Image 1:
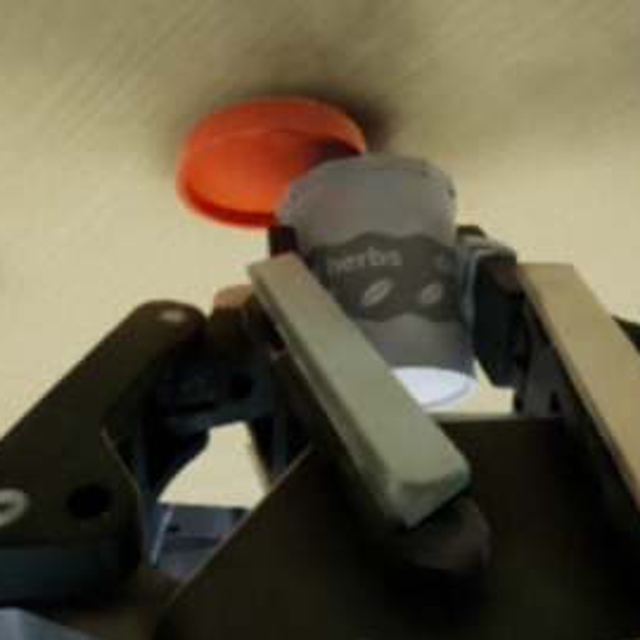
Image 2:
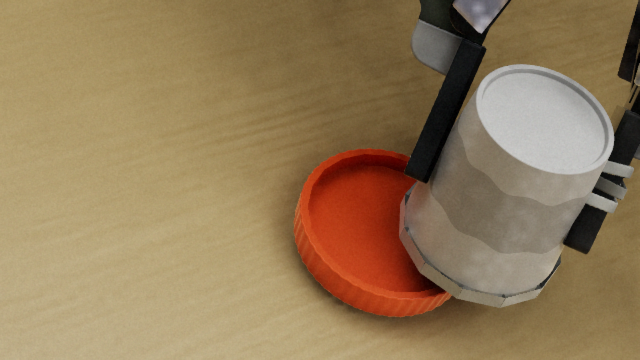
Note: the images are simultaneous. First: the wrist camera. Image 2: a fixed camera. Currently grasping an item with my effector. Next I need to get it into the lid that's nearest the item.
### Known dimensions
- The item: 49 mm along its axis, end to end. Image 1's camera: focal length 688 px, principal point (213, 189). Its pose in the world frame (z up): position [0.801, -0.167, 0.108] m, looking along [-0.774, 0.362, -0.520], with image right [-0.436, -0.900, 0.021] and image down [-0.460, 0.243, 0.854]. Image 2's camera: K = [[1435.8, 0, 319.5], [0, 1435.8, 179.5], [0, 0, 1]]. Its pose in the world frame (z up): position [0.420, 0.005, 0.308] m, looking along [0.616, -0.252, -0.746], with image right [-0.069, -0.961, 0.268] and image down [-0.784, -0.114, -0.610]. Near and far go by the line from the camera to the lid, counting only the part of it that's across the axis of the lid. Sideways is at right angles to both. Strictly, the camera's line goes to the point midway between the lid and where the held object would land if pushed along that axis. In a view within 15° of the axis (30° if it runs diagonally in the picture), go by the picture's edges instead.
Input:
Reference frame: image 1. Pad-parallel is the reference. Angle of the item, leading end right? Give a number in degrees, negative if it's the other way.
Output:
-1
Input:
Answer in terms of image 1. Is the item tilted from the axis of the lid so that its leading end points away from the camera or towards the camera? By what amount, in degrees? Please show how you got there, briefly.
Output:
If it were straight, the item would be seen about 61° from end-on
It's seen about 59° from end-on
Its rear end leans 61 - 59 = 2° towards the camera, so its leading end points away from the camera
Answer: Away, 2°
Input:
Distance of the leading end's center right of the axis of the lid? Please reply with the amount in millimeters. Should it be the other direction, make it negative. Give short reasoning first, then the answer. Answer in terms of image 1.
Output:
Leading end at (363, 203), lid at (272, 185)
Gap along the axis ≈ 7.4 mm
Pushed straight in, it lands at (359, 179)
Its miss has a component of 87.5 px right
Scale that way ≈ 3.81 px/mm
Offset = 87.5 / 3.81 = 23.0 mm
Answer: +23.0
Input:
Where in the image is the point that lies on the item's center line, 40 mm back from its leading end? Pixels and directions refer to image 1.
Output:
(385, 353)
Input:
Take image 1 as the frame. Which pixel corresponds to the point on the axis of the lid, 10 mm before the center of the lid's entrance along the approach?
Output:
(274, 218)
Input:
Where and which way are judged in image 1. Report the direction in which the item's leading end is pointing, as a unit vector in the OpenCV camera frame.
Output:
[0.00, -0.84, 0.54]
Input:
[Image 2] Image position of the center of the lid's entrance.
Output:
(390, 221)
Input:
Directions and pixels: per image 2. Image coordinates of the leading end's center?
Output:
(477, 238)
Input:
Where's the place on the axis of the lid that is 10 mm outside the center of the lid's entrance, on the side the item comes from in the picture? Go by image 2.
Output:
(401, 199)
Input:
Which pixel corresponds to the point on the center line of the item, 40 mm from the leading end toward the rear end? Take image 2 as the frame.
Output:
(531, 142)
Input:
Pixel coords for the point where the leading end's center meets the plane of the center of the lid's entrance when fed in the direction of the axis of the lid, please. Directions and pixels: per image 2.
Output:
(467, 253)
